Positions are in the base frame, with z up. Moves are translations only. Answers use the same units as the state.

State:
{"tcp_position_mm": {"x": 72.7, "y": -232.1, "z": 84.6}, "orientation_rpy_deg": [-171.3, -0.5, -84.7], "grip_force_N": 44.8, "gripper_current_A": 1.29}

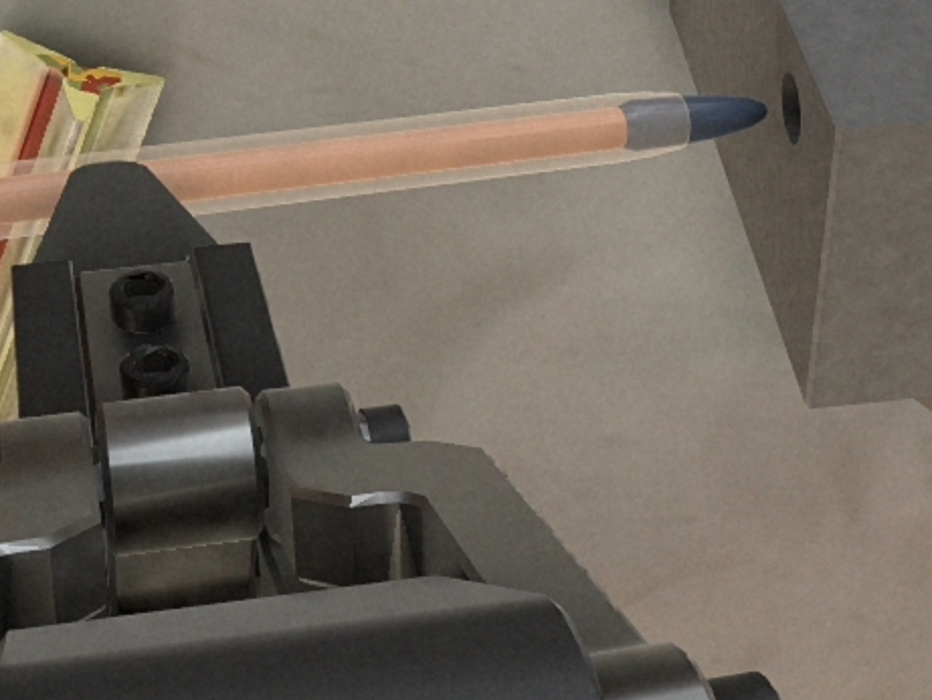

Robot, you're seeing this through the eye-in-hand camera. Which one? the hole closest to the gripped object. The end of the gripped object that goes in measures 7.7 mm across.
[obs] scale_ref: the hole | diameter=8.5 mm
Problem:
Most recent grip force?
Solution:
44.8 N
